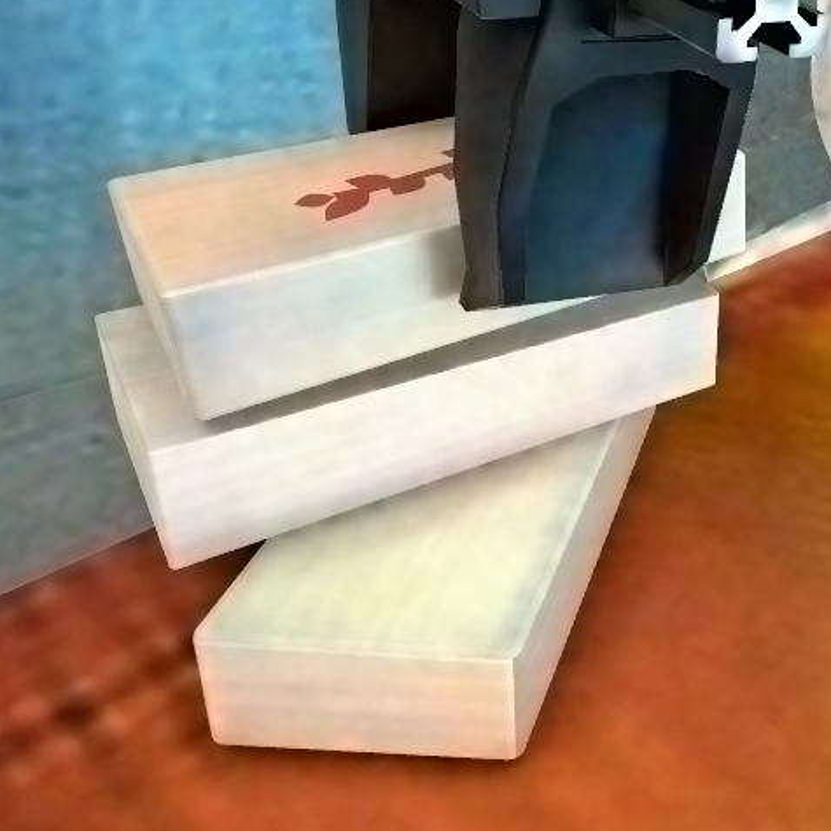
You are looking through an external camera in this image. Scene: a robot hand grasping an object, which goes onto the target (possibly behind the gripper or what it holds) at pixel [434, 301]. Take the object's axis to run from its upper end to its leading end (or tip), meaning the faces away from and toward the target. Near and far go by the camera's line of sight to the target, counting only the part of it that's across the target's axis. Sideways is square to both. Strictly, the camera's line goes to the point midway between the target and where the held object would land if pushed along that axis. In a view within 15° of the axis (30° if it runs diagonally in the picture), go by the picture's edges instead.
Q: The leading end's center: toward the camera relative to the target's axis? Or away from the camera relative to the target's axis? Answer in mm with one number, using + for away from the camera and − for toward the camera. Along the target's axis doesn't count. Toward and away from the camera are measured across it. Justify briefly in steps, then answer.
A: Leading end at (467, 271), target at (434, 301)
Gap along the axis ≈ 3.2 mm
Pushed straight on, it lands at (468, 293)
Its miss has a component of 4.8 px away from the camera
Scale that way ≈ 4.1 px/mm
Offset = 4.8 / 4.1 = 1.2 mm
Answer: 1.2

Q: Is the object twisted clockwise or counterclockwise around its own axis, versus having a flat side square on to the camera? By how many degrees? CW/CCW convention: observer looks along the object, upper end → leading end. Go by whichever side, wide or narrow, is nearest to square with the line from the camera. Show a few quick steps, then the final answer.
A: Across its leading end, its midline runs from (164, 354) to (691, 210)
Square to the camera, that would run from (162, 314) to (715, 236)
So it's rolled about 16° counterclockwise
Answer: 16 degrees counterclockwise

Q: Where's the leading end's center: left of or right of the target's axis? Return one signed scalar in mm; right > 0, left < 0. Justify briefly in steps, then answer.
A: Leading end at (467, 271), target at (434, 301)
Gap along the axis ≈ 3.2 mm
Pushed straight on, it lands at (468, 293)
Its miss has a component of 34.5 px right
Scale that way ≈ 9.19 px/mm
Offset = 34.5 / 9.19 = 3.8 mm
Answer: 3.8

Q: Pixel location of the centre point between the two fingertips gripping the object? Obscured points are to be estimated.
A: (531, 231)

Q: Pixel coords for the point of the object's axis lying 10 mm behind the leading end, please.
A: (457, 198)

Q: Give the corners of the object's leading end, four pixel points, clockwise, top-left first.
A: (138, 293), (641, 172), (748, 252), (195, 426)
